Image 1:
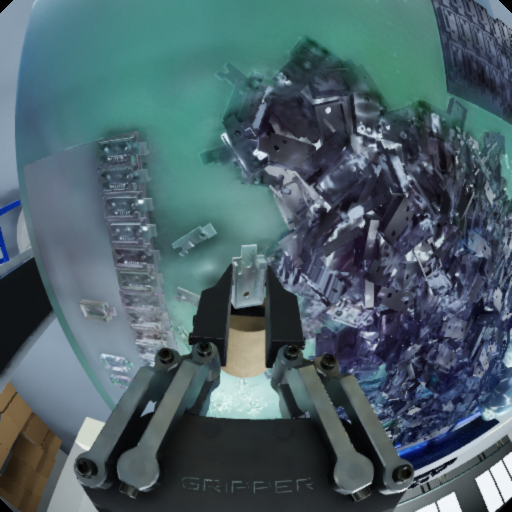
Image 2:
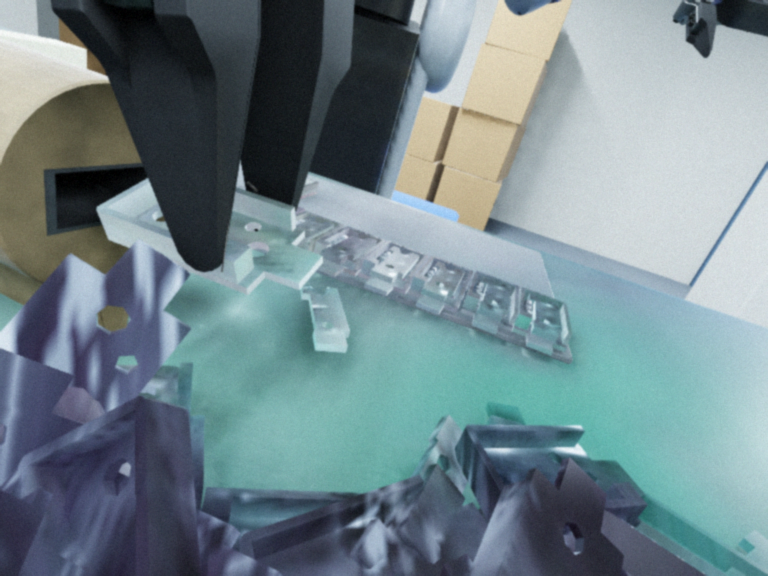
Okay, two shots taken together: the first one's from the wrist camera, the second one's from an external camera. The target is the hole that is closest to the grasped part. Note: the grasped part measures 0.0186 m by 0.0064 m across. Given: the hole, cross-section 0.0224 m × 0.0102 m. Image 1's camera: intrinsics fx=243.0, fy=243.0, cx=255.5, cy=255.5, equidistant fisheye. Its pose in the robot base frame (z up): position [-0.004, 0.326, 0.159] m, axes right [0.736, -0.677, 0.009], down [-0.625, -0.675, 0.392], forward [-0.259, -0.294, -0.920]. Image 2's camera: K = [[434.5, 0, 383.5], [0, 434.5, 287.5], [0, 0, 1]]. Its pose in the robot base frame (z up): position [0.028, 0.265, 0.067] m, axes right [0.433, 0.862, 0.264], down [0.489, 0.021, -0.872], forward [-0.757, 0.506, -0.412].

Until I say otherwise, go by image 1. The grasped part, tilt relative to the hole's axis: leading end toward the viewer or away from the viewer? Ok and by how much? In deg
2 degrees away
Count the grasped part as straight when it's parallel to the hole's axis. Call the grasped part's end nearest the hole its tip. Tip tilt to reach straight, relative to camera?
2° toward the camera.
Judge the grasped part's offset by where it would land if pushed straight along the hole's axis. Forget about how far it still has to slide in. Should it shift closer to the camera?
No
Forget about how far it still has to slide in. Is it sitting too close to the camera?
Yes
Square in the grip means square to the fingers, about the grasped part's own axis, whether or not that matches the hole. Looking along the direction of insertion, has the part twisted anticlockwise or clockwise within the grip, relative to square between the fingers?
anticlockwise
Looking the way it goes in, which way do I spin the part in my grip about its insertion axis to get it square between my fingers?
Clockwise
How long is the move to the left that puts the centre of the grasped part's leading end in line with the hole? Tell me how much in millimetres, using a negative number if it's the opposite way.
0
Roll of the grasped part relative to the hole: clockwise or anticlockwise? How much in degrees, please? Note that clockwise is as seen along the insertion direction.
20 degrees anticlockwise
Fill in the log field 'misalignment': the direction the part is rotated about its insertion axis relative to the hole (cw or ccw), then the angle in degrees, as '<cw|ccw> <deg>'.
ccw 20
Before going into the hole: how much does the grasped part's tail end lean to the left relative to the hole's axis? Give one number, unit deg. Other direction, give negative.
1
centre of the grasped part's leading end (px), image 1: (247, 303)
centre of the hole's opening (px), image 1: (247, 310)
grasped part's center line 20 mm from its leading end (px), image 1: (249, 275)
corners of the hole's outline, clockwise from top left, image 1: (230, 304), (264, 307), (265, 316), (228, 314)
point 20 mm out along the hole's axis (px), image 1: (249, 283)
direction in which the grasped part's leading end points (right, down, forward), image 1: [-0.07, 0.90, 0.43]
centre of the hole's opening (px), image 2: (113, 194)
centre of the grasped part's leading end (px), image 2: (139, 199)
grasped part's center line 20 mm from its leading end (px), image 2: (225, 231)
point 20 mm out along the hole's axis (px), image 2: (195, 229)
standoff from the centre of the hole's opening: 6 mm
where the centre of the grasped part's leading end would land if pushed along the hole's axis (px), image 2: (116, 189)
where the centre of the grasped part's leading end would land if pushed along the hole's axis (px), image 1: (246, 311)
